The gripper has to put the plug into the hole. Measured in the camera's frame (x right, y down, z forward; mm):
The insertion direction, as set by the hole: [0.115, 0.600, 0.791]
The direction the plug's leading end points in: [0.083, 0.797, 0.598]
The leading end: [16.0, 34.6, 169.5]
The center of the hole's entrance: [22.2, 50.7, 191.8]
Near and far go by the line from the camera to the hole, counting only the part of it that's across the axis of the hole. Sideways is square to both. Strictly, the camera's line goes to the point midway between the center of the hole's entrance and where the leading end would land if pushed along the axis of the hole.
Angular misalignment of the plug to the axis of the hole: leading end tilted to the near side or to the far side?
Near side
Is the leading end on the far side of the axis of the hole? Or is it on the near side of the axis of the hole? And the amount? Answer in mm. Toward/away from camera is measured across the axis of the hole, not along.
Near side, 0.6 mm
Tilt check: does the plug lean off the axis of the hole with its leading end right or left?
Left
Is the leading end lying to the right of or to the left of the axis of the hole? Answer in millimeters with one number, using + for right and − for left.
-2.9
